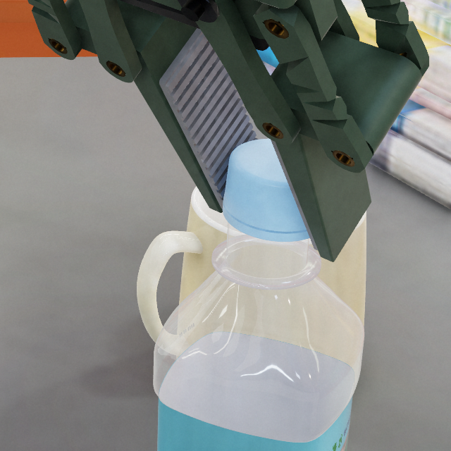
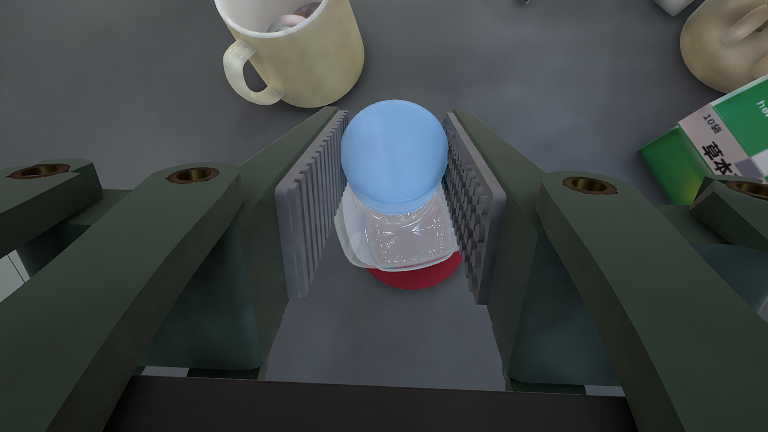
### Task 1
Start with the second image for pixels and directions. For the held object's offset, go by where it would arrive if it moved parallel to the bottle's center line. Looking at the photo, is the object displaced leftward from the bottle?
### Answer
No
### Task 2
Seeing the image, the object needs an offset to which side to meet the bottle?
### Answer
The left
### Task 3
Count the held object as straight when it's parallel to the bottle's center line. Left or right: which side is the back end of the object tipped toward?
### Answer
Right
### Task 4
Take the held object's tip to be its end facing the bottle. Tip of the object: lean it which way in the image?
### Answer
Right
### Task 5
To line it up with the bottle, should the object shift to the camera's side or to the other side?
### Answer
the camera's side
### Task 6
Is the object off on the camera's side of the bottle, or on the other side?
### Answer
the other side
